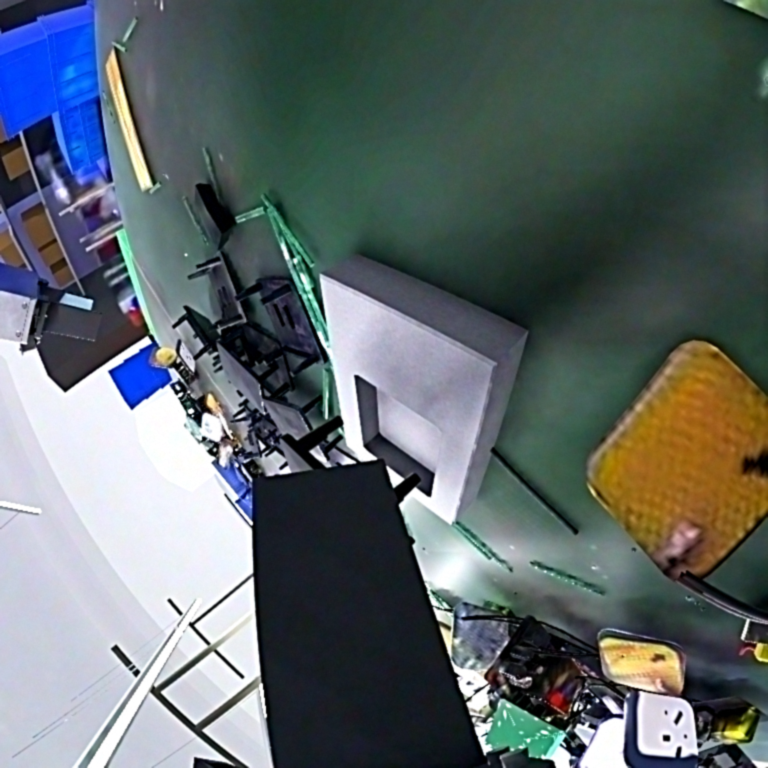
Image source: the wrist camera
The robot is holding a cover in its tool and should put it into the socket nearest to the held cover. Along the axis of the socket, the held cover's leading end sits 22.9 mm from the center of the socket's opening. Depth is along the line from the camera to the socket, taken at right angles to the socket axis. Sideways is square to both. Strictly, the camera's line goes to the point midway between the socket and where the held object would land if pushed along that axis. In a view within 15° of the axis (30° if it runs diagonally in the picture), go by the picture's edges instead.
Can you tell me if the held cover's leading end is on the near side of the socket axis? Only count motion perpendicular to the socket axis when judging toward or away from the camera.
yes
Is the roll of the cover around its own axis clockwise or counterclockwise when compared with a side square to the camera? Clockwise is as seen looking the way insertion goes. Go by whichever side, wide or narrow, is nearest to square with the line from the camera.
counterclockwise
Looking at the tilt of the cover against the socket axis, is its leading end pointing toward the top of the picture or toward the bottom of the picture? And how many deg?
down, 3°
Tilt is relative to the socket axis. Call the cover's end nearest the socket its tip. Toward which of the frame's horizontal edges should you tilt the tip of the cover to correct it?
Toward the top edge
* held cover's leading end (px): (378, 484)
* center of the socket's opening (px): (395, 440)
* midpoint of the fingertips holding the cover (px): (330, 532)
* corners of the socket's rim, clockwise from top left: (353, 371), (442, 430), (431, 499), (362, 448)
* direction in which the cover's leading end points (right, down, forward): [0.70, -0.49, 0.51]
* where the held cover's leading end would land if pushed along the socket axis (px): (427, 437)
